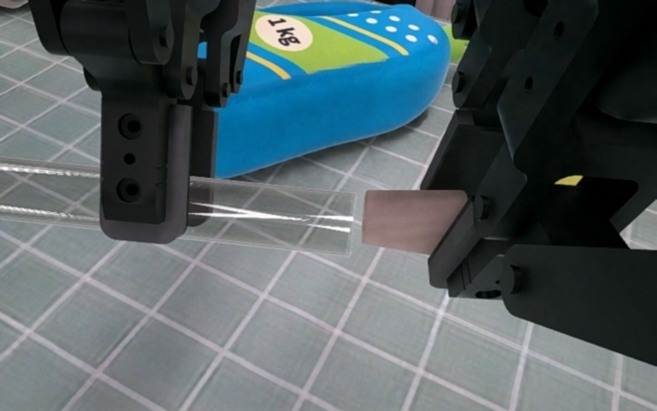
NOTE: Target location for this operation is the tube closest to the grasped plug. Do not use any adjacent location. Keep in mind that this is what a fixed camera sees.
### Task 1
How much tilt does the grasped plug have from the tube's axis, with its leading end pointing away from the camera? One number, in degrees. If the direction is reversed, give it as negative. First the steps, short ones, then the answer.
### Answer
Leading end at [363, 216]
20 mm back along its center line: [434, 222]
If it were straight, that would be at [433, 224]
The difference has a component of 0.1 px nearer to the camera
At about 0.71 px/mm, that's 0.1 / 0.71 = 0.1 mm
Its tail end leans asin(0.1 / 20) = 0° that way
Answer: 0

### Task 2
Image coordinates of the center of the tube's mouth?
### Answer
[353, 225]

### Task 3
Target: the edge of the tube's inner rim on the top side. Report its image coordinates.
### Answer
[356, 197]

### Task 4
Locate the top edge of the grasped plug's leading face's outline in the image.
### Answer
[365, 189]

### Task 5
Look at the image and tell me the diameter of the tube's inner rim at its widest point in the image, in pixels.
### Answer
56 px

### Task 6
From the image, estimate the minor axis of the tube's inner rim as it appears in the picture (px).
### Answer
2 px

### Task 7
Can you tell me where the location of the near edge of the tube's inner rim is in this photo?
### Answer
[354, 225]

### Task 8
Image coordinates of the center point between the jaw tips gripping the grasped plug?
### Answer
[465, 228]

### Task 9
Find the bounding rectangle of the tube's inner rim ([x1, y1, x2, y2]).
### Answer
[350, 197, 356, 253]

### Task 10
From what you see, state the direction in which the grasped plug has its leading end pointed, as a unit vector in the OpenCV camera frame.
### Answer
[-1.00, -0.08, 0.03]

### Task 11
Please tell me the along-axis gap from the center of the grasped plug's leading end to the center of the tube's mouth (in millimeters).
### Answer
2.5 mm

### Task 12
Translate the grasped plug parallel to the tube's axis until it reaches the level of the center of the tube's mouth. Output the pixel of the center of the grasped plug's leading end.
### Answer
[355, 215]
